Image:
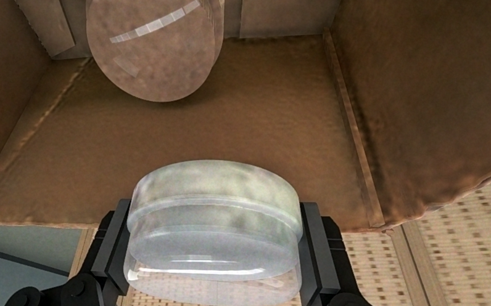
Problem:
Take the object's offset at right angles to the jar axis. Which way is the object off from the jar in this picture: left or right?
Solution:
right
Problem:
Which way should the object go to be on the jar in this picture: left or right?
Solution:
left
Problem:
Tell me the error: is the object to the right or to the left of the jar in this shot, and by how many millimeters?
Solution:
To the right, 36.9 millimeters
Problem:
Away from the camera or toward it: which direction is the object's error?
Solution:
Away from the camera.
